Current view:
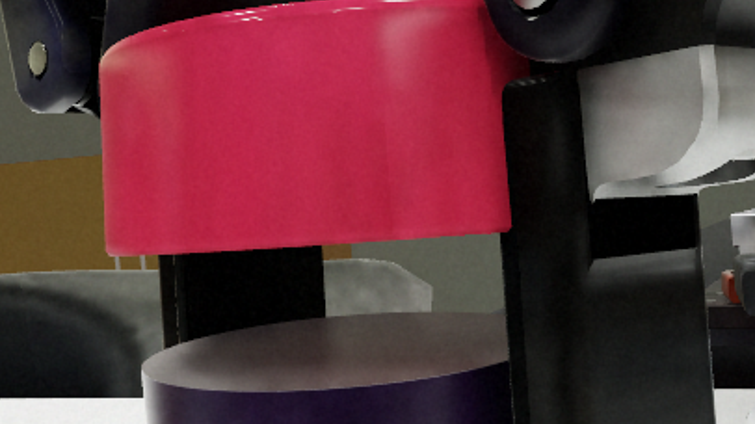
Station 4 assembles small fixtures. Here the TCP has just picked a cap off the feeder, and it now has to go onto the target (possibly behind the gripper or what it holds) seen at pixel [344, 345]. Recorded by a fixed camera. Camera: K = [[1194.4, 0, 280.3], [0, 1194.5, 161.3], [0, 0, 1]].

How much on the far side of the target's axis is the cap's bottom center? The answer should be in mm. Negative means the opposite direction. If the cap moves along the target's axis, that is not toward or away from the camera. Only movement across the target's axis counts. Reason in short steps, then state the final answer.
Bottom at (353, 239), target at (344, 345)
Gap along the axis ≈ 10.9 mm
Pushed straight on, it lands at (362, 344)
Its miss has a component of 0.4 px closer to the camera
Scale that way ≈ 1.66 px/mm
Offset = 0.4 / 1.66 = 0.2 mm
Answer: -0.2
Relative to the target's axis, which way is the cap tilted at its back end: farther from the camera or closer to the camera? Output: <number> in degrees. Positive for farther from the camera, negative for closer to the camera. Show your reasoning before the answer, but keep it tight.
If it were straight, the cap would be seen about 85° from end-on
It's seen about 89° from end-on
Its back end leans 89 - 85 = 4° farther from the camera, so its bottom points closer to the camera
Answer: 4
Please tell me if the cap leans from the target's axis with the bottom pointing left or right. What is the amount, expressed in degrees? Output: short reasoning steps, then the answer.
Bottom at (353, 239)
20 mm back along its center line: (339, 47)
If it were straight, that would be at (335, 46)
The difference has a component of 4.2 px right
At about 9.67 px/mm, that's 4.2 / 9.67 = 0.4 mm
Its back end leans asin(0.4 / 20) = 1° that way, so its bottom points left
Answer: left, 1 degree
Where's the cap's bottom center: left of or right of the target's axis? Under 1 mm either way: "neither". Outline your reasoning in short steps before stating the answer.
Bottom at (353, 239), target at (344, 345)
Gap along the axis ≈ 10.9 mm
Pushed straight on, it lands at (362, 344)
Its miss has a component of 18.5 px right
Scale that way ≈ 9.68 px/mm
Offset = 18.5 / 9.68 = 1.9 mm
Answer: right
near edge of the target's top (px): (346, 387)
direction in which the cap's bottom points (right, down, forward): [0.07, 1.00, -0.06]
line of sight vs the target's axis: 80 degrees
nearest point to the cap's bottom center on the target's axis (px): (334, 240)
